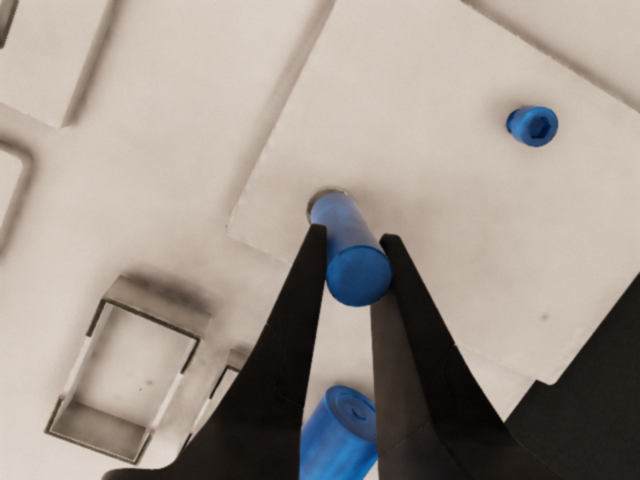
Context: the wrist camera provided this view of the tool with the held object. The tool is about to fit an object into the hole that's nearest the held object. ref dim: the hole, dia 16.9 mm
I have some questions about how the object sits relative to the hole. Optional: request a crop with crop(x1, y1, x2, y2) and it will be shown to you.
crop(220, 140, 380, 300)
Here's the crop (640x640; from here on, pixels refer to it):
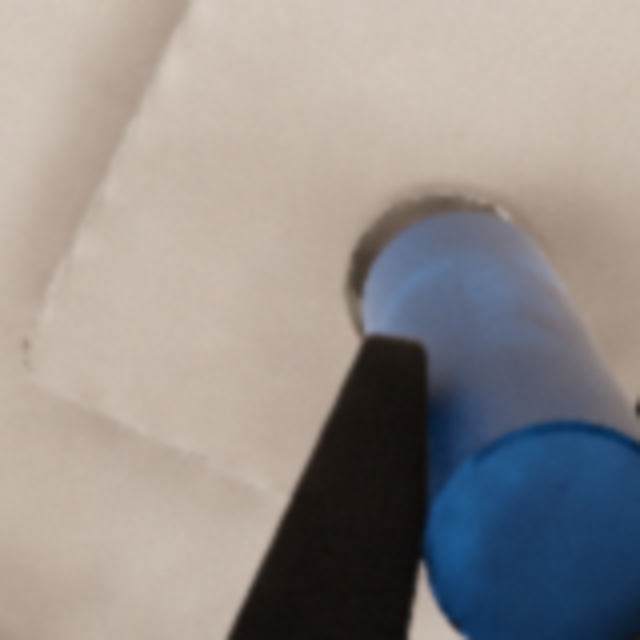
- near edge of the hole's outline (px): x=417, y=198

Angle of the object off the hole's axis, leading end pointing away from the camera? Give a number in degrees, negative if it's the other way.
-2

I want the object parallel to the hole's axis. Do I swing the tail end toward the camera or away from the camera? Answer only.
toward
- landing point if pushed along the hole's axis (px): x=442, y=243
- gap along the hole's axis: 19 mm
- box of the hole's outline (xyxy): [347, 195, 537, 378]

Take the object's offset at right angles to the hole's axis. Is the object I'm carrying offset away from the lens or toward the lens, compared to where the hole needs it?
It's offset toward the lens.
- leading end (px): x=459, y=303
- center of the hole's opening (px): x=442, y=288
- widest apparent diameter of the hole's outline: 190 px
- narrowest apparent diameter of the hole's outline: 181 px
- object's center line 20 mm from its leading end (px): x=493, y=386
